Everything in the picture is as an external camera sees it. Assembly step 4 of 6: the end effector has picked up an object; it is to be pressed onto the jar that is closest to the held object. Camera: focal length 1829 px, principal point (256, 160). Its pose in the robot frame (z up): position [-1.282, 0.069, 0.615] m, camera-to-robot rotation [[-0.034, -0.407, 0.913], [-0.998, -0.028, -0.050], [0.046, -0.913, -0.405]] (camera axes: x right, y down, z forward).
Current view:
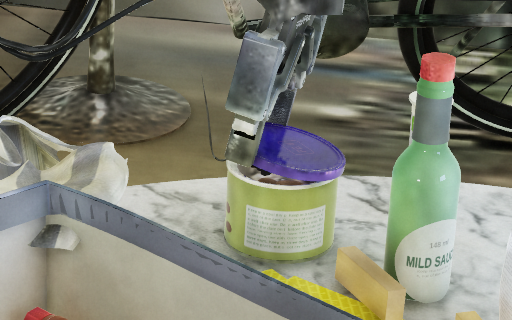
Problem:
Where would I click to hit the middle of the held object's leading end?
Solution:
(286, 155)

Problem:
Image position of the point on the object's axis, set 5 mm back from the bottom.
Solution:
(288, 149)

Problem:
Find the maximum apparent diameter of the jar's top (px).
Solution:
115 px

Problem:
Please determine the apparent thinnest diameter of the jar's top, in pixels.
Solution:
46 px

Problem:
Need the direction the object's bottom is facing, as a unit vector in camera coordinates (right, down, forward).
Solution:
[-0.25, 0.90, 0.36]

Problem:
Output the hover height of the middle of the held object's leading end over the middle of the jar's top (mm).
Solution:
9.2 mm

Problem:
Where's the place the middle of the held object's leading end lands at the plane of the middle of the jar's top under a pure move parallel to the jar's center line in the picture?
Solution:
(286, 166)

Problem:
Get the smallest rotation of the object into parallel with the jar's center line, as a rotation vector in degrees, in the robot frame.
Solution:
[-12, -1, 0]

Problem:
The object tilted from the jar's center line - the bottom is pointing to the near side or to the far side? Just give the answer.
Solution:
near side

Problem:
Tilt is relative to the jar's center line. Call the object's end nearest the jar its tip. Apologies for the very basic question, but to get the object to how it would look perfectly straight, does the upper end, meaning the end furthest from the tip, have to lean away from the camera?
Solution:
No

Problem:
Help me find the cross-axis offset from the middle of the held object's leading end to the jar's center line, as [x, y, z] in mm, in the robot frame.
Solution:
[8.6, 1.4, 0.0]

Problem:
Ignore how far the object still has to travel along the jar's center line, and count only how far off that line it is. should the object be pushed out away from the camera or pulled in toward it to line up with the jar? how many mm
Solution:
pushed out away from the camera, 8.5 mm

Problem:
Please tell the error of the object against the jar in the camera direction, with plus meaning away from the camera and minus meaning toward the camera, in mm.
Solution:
-8.5 mm

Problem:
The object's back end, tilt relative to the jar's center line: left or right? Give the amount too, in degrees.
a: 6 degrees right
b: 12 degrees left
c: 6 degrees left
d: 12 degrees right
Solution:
d

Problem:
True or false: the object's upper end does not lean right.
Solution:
false
